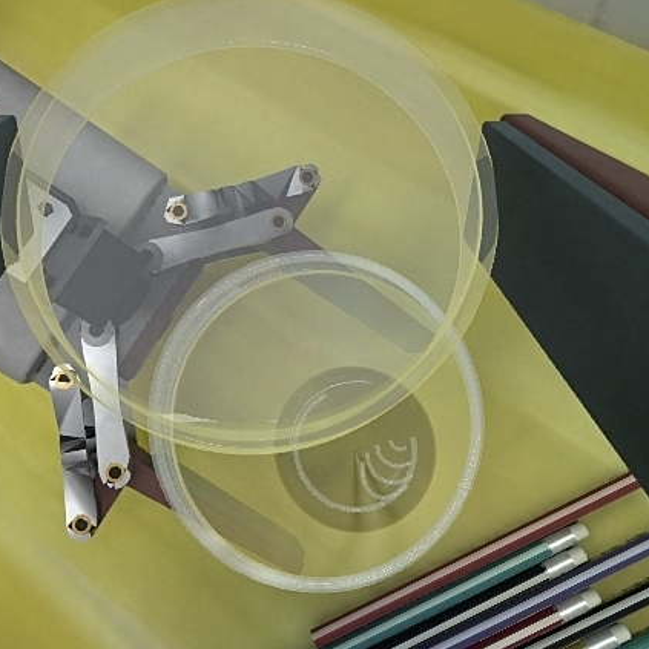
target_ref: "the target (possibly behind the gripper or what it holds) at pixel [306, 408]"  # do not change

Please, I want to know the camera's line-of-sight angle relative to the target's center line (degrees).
9 degrees
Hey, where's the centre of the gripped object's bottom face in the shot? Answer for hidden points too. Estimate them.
(250, 226)
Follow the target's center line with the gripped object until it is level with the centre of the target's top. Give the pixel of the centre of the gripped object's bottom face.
(281, 282)
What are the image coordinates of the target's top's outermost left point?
(145, 411)
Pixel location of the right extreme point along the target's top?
(484, 404)
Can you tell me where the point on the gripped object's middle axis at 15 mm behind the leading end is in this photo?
(249, 188)
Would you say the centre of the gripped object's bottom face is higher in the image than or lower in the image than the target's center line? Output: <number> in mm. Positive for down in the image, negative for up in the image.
-26
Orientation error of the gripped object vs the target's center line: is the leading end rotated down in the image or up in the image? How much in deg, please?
up, 1 degree
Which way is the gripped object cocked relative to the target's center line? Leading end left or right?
left
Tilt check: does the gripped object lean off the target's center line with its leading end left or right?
left
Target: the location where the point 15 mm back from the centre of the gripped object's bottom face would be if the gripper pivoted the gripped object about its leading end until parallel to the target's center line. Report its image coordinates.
(229, 187)
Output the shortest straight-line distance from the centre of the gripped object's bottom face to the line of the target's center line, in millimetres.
26 mm
